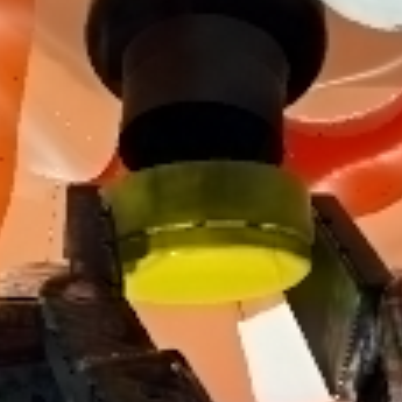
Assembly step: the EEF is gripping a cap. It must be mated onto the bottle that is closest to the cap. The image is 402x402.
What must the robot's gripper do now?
Tilt the cap's tail end 6° to the left and 13° nearer to the camera, pivoting on its leading end. Shift the cap 2.4 mm nearer to the camera. Then guide it straight on.

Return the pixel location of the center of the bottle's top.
(201, 152)

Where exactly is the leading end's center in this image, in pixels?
(201, 200)

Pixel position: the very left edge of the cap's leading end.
(93, 205)

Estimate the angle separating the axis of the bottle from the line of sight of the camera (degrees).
55°

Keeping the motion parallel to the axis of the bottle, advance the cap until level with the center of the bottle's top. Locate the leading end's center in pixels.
(203, 160)

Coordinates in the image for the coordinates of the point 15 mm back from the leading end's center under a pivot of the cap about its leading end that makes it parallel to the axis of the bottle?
(196, 273)
